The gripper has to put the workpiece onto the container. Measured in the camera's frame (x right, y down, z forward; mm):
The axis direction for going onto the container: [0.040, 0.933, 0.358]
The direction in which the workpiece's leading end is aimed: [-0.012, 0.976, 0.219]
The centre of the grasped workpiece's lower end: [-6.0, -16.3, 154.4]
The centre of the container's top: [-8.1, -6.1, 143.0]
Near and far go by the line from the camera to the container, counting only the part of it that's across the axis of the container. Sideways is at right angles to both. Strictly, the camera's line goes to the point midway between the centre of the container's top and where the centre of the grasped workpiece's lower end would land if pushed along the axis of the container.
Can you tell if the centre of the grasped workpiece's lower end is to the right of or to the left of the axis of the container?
right

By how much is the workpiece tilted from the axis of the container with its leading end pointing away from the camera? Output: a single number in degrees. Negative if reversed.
-8

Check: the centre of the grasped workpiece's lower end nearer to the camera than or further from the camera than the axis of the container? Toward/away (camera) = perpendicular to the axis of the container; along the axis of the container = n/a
further

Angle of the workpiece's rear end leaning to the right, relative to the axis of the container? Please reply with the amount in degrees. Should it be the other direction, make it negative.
3
